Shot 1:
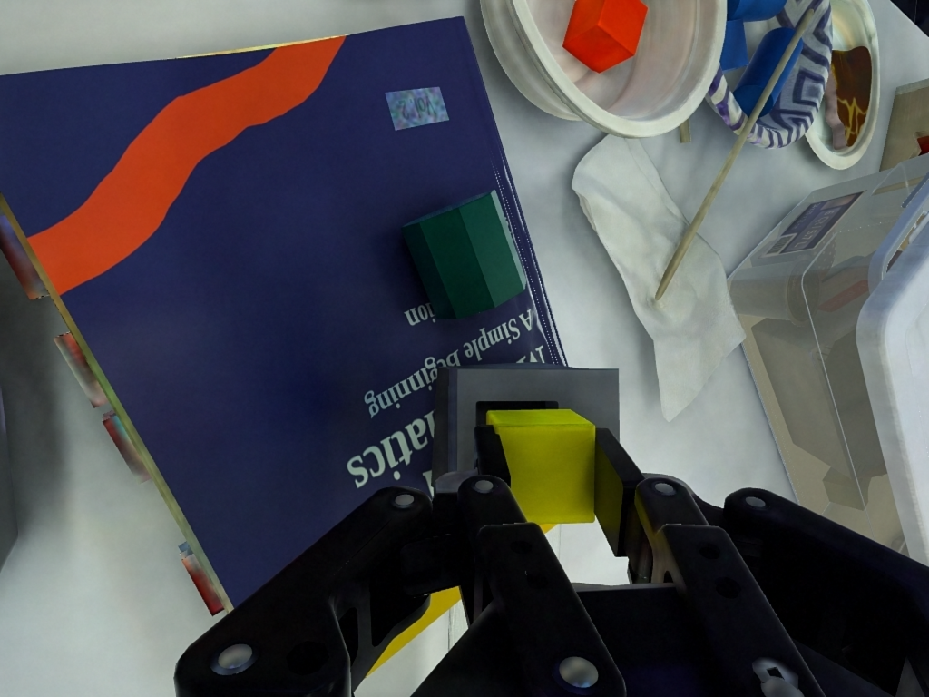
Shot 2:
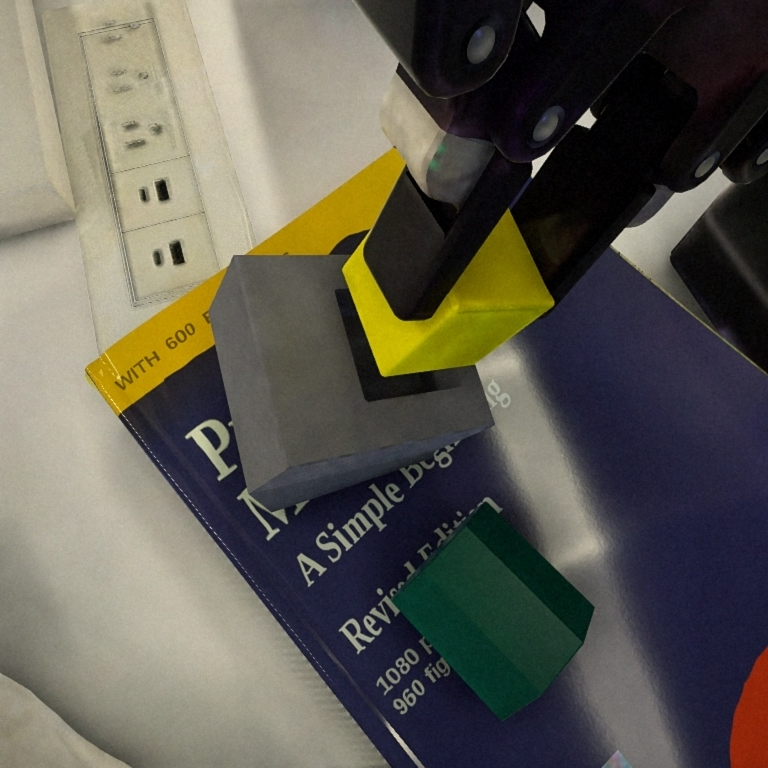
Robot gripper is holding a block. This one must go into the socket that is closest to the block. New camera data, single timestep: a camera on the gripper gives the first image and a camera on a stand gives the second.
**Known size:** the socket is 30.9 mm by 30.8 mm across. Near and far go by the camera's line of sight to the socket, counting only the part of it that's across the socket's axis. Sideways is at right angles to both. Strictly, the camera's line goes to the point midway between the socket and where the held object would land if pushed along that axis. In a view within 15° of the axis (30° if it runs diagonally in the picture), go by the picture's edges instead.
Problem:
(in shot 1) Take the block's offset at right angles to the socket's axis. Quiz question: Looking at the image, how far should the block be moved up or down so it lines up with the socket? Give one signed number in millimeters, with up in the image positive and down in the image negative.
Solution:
+2 mm
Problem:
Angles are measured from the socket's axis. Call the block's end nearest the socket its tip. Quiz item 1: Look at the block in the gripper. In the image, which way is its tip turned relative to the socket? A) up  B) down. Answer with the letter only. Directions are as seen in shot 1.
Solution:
A
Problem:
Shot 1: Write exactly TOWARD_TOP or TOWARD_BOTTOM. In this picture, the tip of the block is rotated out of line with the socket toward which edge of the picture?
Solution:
TOWARD_TOP
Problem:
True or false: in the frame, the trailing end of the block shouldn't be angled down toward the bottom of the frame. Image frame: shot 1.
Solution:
True
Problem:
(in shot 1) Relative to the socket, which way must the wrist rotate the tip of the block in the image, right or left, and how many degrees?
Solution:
Left, 4 degrees
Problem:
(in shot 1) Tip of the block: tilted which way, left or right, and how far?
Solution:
4° to the right
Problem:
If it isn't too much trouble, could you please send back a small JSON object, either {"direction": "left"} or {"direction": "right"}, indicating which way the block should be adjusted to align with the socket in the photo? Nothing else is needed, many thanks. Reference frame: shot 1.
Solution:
{"direction": "left"}
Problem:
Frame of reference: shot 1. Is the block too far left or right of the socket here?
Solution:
right
